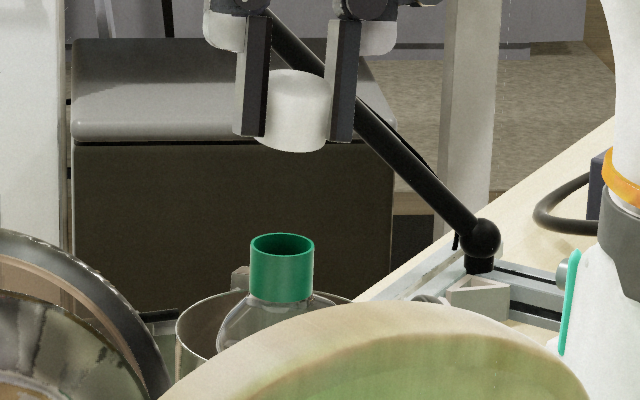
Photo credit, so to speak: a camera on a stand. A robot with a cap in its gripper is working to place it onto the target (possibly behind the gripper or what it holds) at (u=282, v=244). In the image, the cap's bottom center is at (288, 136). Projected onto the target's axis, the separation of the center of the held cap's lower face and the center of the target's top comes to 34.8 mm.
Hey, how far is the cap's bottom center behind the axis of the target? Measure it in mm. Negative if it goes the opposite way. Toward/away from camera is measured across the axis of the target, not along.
3
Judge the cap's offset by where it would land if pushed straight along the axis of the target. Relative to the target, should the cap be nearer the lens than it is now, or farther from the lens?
Nearer
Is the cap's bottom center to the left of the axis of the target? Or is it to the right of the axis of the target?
right
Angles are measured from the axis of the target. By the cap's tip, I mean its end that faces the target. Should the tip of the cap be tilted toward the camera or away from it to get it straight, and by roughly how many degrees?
Toward the camera, 5°
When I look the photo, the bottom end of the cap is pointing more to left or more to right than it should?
left
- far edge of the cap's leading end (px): (288, 122)
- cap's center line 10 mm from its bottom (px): (292, 107)
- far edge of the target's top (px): (282, 232)
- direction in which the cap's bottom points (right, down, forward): [-0.15, 0.89, 0.42]
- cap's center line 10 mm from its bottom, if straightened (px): (289, 105)
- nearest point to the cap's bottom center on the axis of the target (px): (285, 139)
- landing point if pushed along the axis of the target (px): (285, 240)
